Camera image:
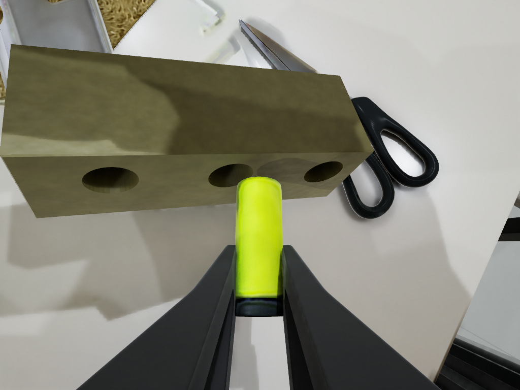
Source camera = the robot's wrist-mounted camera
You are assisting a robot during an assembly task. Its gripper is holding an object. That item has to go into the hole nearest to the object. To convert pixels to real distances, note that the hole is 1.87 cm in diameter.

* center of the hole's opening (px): (231, 176)
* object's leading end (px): (259, 184)
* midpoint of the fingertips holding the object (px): (259, 258)
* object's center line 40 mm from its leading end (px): (259, 291)
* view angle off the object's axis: 67 deg
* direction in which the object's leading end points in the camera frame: [0.00, -0.93, 0.36]
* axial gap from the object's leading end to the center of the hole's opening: 9 mm
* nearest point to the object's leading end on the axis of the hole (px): (235, 194)
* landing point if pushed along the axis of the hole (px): (254, 165)
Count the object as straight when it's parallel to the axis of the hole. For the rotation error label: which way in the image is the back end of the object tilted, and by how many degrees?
Left, 14°
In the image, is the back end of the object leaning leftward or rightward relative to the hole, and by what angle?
Leftward, 14°
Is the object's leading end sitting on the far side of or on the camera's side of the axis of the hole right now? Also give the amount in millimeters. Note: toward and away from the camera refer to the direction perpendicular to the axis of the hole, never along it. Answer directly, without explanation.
camera's side, 4 mm
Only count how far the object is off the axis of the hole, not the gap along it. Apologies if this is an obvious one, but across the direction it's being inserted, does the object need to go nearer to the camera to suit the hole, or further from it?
further
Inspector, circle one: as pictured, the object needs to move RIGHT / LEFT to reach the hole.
Left
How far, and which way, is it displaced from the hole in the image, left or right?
10 mm right
